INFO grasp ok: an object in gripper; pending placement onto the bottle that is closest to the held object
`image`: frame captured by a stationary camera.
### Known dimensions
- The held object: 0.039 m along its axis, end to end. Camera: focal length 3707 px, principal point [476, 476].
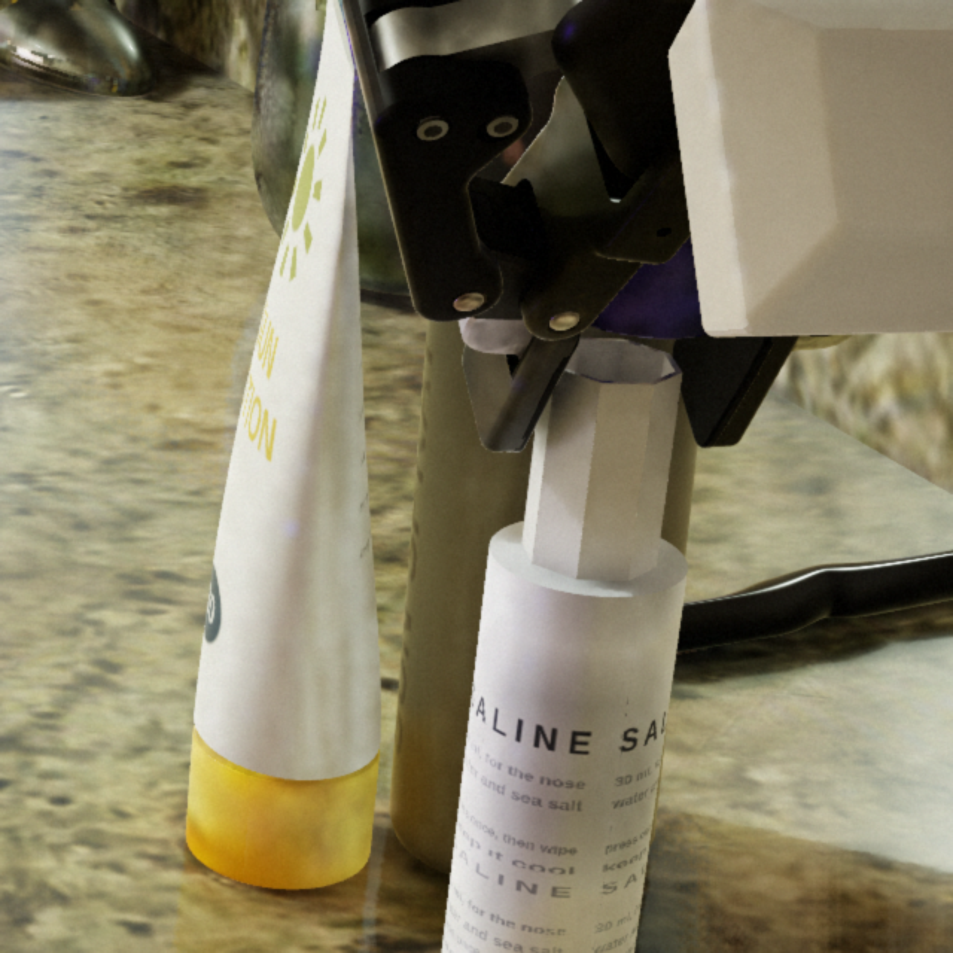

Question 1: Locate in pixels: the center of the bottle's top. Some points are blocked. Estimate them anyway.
[613, 360]
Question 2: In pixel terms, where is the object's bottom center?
[631, 296]
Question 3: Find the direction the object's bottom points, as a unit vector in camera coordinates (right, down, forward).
[-0.15, 0.89, 0.43]
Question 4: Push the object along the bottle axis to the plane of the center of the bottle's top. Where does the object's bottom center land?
[622, 364]
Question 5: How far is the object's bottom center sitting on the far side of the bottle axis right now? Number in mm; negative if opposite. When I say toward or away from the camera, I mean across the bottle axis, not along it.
-1.2
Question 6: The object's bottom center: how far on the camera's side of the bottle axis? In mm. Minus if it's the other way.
1.2
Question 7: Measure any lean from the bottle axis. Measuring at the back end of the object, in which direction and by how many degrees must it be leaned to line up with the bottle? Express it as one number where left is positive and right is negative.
+3°
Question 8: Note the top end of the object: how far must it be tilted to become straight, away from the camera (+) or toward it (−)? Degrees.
4°
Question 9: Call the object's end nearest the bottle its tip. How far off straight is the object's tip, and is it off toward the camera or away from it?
4°, away from the camera
